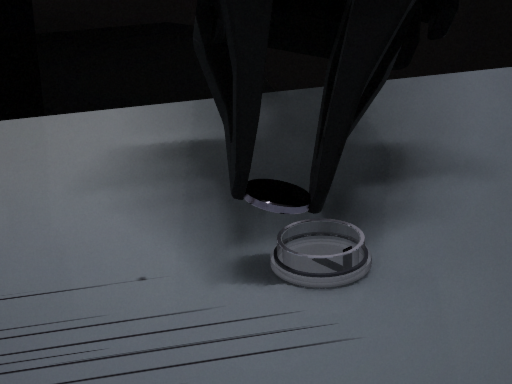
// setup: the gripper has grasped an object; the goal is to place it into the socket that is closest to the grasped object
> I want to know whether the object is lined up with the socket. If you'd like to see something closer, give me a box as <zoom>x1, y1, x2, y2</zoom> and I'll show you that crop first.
<zoom>100, 40, 410, 350</zoom>
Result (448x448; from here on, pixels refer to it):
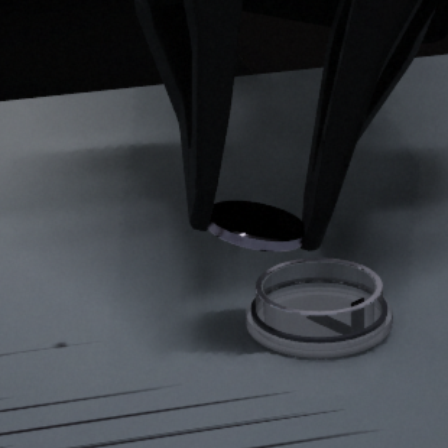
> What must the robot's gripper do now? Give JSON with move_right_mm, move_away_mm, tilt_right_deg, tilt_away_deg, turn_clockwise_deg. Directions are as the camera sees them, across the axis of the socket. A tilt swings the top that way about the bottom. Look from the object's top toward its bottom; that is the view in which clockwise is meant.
{"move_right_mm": 12.6, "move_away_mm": 4.8, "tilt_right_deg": -12, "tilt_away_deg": -4, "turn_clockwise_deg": 0}
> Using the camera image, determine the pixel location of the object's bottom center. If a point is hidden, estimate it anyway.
[254, 234]
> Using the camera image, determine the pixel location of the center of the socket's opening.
[318, 285]
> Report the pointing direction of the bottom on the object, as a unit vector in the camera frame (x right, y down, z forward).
[-0.18, 0.92, 0.34]
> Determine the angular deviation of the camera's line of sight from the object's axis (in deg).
70
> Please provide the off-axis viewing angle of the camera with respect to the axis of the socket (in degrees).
64
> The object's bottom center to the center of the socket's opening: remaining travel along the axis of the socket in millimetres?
13.6 mm
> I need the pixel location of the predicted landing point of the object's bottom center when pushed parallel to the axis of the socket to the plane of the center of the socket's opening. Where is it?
[255, 296]
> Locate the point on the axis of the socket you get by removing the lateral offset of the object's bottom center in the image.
[318, 223]
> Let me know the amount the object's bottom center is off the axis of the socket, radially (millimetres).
13.5
